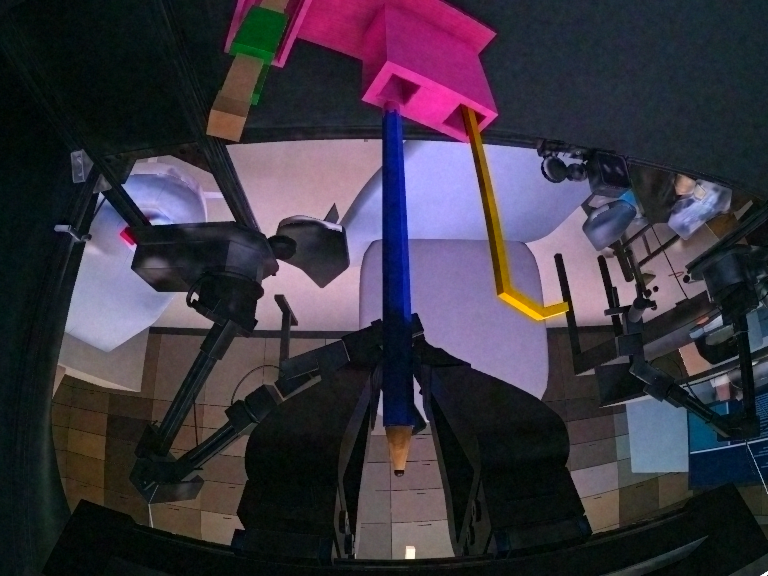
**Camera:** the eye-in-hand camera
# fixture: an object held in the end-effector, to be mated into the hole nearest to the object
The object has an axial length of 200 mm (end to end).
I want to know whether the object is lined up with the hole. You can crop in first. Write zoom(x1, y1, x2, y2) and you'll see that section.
zoom(330, 40, 440, 150)
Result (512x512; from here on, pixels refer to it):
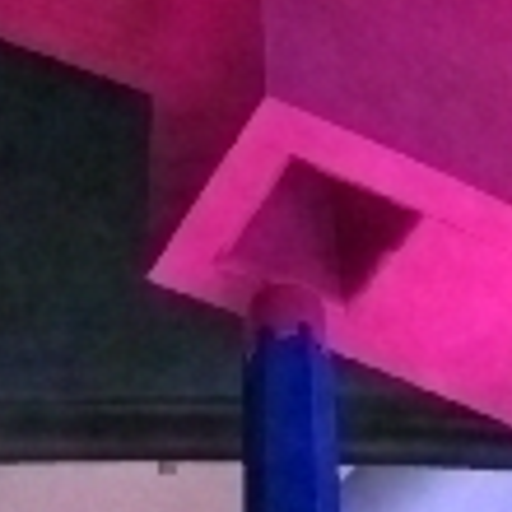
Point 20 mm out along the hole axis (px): (324, 331)
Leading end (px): (285, 310)
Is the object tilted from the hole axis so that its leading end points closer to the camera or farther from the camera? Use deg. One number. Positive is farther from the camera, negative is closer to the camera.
6
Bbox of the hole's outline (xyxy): [215, 156, 422, 313]
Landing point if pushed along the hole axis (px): (284, 280)
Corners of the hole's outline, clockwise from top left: (287, 156), (422, 214), (345, 313), (215, 261)
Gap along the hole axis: 7 mm
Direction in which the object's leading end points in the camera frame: [0.00, -0.88, 0.48]
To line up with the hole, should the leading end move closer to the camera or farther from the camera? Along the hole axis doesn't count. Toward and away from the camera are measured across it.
Closer
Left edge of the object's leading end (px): (246, 313)
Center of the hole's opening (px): (317, 237)
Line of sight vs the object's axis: 34°
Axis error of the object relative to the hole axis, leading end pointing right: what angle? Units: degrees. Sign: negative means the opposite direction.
0
